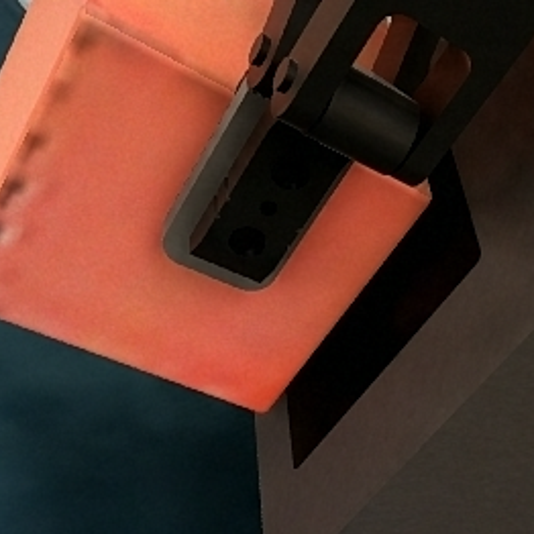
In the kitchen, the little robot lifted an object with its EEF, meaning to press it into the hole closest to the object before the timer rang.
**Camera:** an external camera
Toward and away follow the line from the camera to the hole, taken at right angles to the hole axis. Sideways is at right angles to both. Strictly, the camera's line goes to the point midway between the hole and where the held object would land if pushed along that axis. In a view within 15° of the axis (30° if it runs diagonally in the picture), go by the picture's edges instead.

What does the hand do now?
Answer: Move the object 6.1 mm down in the image and 11.6 mm towards the camera. Then push it straight in.
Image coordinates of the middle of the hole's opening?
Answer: x=359, y=258
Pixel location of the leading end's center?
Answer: x=329, y=213
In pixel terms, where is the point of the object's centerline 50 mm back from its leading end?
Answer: x=117, y=108
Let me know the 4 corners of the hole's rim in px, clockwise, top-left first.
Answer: x=423, y=53, x=482, y=256, x=293, y=472, x=272, y=259
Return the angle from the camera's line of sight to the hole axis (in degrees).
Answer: 65.6°
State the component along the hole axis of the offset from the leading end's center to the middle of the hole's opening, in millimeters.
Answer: 6.2 mm
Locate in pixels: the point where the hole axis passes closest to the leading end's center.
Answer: x=336, y=247
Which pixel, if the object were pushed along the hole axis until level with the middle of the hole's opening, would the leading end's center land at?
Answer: x=352, y=224
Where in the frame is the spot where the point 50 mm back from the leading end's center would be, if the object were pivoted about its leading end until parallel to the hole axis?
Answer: x=119, y=106
